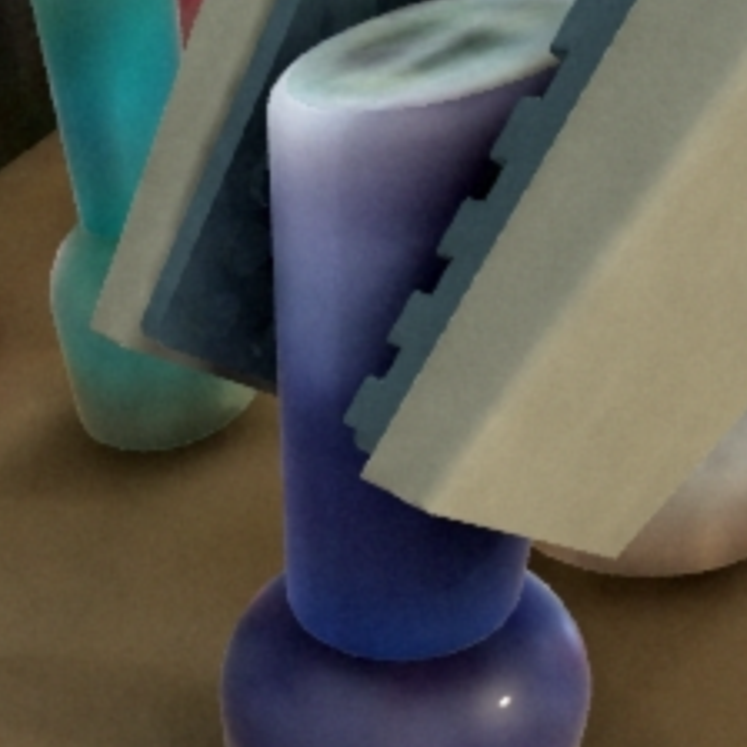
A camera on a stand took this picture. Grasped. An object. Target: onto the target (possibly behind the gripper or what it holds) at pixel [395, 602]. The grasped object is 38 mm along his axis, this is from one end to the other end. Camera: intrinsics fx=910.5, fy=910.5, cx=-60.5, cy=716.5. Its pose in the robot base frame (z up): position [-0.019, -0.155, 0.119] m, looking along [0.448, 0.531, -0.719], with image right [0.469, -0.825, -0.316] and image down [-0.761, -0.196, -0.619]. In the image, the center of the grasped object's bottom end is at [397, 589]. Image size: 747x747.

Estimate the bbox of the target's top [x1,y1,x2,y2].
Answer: [276, 527, 527, 688]
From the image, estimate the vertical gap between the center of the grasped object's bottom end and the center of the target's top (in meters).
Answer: 0.0009 m
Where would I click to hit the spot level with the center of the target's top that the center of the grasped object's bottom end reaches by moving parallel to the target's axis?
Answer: [397, 597]
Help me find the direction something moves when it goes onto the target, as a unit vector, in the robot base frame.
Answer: [0.00, 0.00, -1.00]
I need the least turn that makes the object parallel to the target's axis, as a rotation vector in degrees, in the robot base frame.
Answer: [0, -1, 0]
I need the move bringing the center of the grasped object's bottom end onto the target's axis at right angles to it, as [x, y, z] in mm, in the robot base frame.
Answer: [-0.6, 0.0, 0.0]
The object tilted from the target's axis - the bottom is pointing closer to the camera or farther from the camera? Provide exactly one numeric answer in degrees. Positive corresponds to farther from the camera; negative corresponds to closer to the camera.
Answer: -1
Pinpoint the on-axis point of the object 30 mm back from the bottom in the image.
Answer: [429, 199]
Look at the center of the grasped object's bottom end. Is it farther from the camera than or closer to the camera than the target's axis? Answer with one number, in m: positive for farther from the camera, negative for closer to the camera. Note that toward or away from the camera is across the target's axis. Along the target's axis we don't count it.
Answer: 0.0006
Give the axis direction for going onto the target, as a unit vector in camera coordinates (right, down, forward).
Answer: [0.32, 0.62, 0.72]
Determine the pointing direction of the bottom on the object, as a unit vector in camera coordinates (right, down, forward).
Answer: [0.30, 0.63, 0.71]
